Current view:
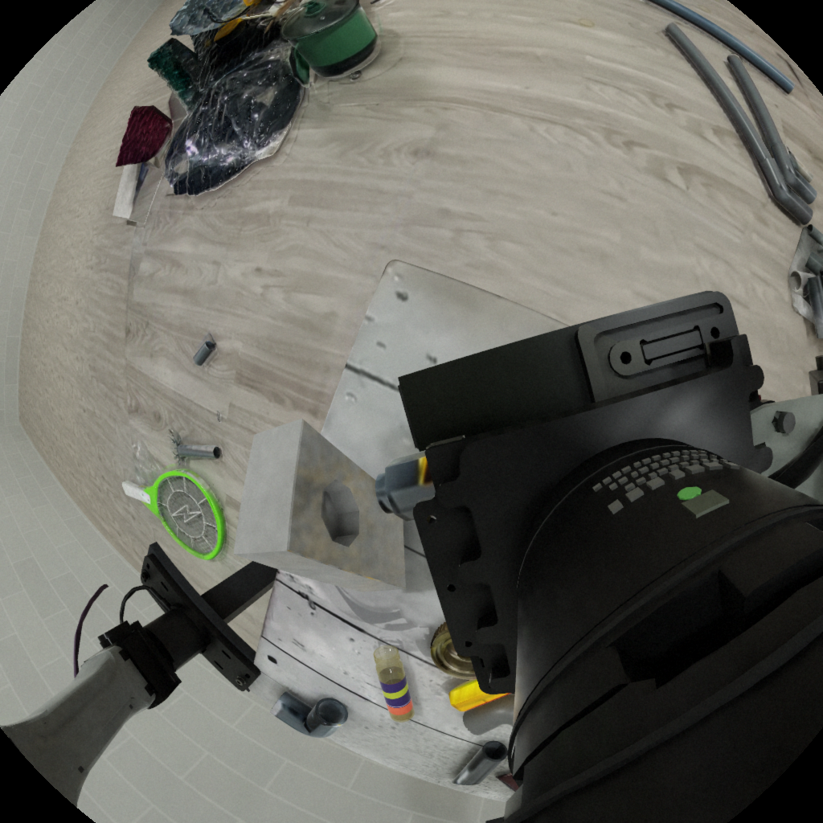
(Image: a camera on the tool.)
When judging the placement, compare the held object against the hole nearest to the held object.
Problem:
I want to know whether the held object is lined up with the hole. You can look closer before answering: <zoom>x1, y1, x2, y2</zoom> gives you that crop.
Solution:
<zoom>290, 400, 480, 590</zoom>
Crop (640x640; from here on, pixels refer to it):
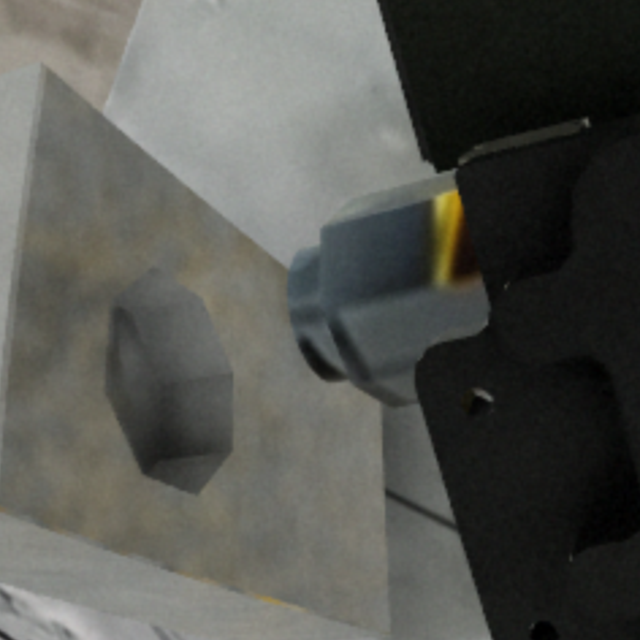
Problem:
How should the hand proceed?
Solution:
Shift the held object 5.6 mm down in the image and 20.0 mm closer to the camera. Then slide it straight in.
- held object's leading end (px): (321, 314)
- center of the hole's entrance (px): (174, 381)
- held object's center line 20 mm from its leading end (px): (445, 286)
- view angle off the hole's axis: 59°
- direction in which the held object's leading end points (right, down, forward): [-0.91, 0.28, 0.29]
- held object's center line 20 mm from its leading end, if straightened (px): (446, 288)
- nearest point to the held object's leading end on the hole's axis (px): (270, 364)
